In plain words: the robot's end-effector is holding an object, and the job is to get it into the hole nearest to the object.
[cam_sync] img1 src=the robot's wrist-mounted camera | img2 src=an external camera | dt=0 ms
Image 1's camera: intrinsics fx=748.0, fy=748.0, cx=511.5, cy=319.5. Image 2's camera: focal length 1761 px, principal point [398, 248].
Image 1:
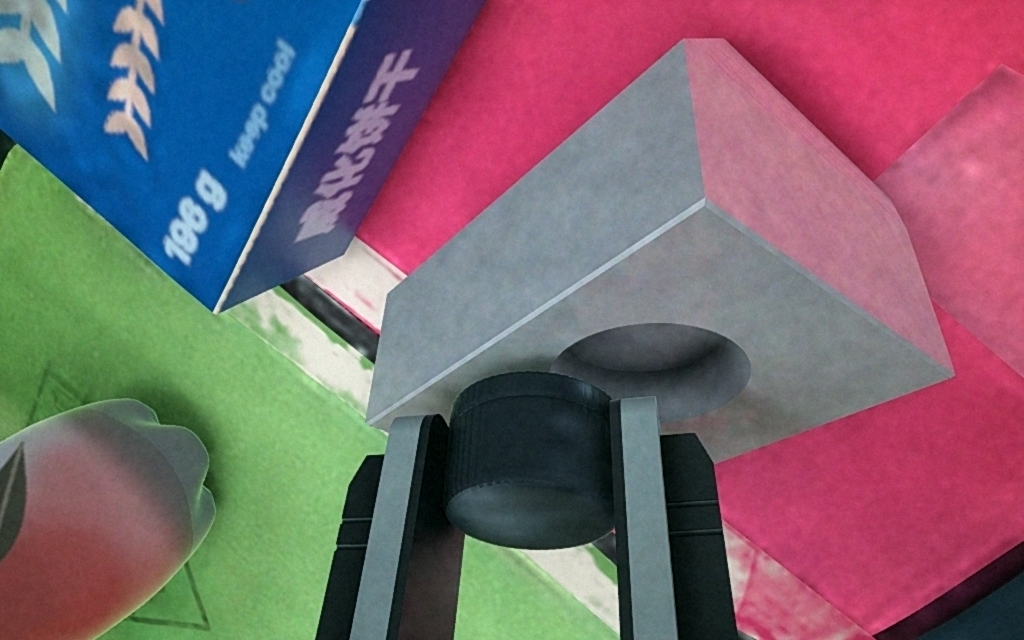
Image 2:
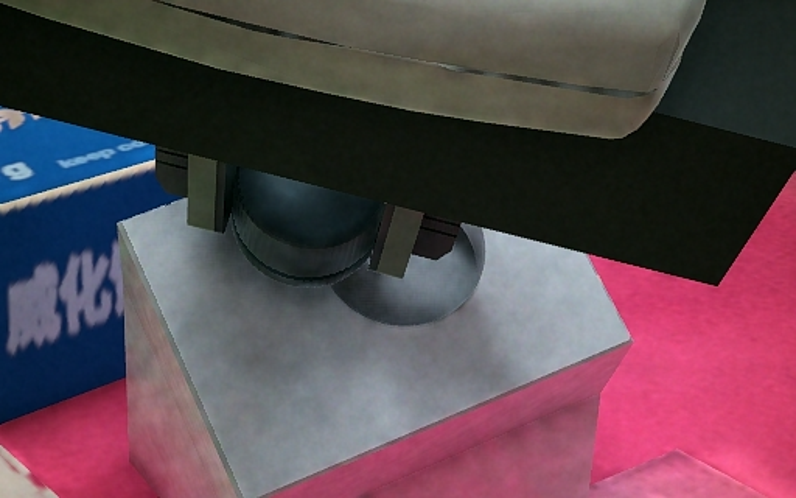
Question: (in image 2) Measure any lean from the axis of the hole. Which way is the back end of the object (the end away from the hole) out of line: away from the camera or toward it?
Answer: Away from the camera
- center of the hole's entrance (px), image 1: [648, 379]
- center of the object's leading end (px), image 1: [536, 415]
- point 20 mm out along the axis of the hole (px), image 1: [656, 497]
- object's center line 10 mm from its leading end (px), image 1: [534, 470]
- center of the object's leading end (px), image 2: [306, 220]
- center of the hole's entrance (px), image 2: [402, 246]
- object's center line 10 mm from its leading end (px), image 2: [310, 196]
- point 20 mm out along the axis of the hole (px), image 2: [414, 203]
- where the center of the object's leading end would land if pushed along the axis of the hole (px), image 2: [305, 229]
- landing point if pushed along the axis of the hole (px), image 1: [537, 392]
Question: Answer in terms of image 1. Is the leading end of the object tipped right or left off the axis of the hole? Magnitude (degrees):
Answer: 0 degrees
